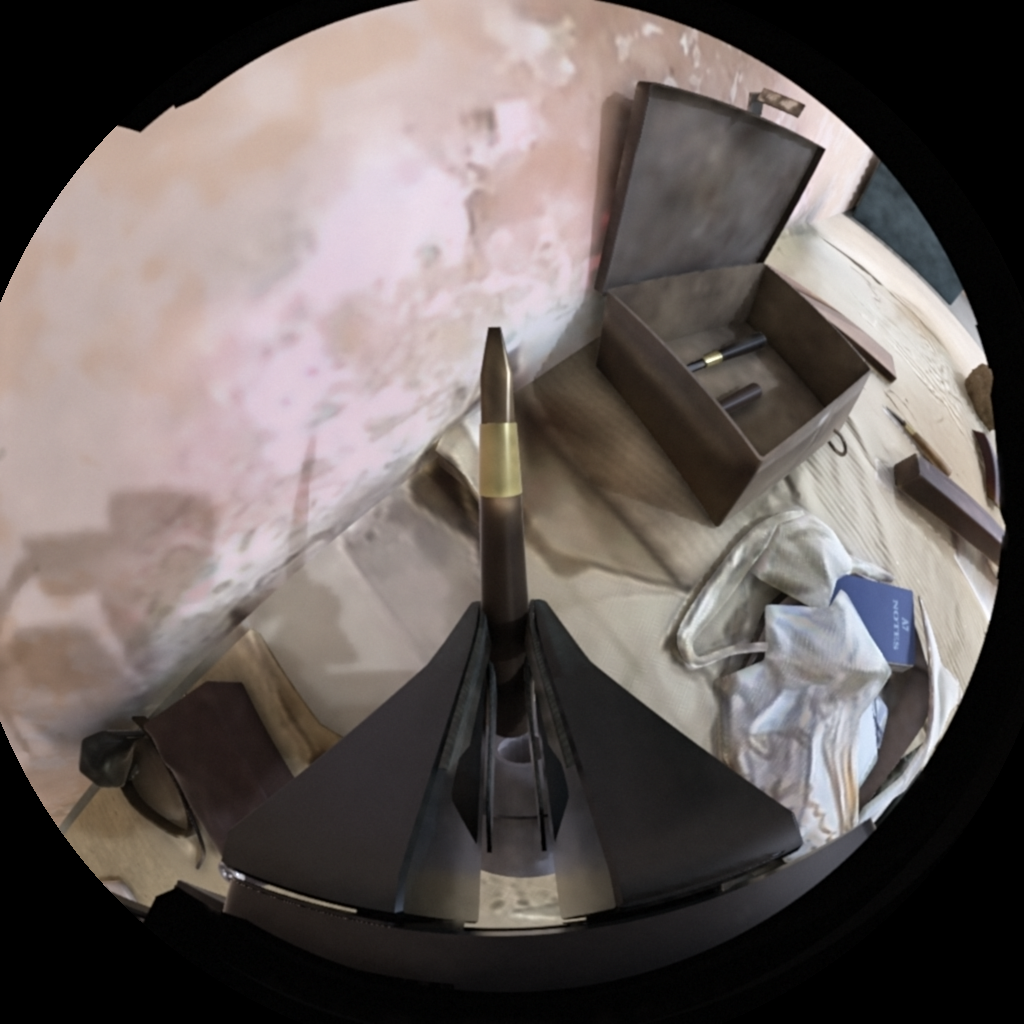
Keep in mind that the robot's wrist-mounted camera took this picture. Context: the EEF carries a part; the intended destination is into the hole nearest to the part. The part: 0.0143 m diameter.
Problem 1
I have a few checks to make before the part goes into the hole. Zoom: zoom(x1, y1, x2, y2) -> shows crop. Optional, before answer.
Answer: zoom(350, 520, 650, 820)
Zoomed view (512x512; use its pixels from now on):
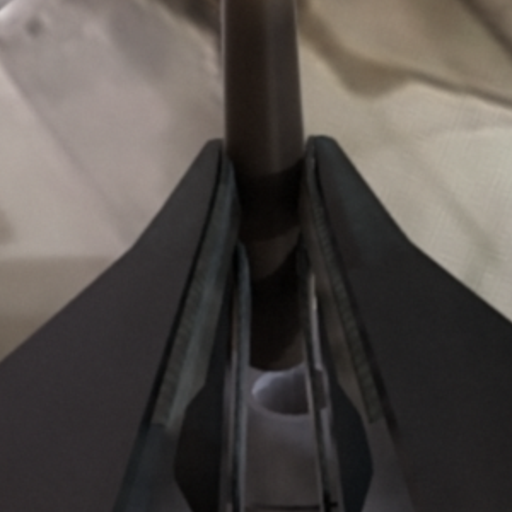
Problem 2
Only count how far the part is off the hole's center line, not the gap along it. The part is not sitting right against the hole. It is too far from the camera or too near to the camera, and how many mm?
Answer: Too far from the camera, by 2 mm.
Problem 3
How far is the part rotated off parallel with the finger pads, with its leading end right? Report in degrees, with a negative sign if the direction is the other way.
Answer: 0
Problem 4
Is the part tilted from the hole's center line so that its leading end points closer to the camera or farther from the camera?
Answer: Farther
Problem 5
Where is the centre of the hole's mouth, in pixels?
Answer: (295,389)
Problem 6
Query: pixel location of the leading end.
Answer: (274,348)
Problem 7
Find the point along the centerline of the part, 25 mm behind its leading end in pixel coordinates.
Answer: (268,241)
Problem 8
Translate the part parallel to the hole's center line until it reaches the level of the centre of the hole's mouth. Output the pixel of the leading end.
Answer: (276,383)
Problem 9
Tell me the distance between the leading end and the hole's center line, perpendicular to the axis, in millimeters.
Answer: 4
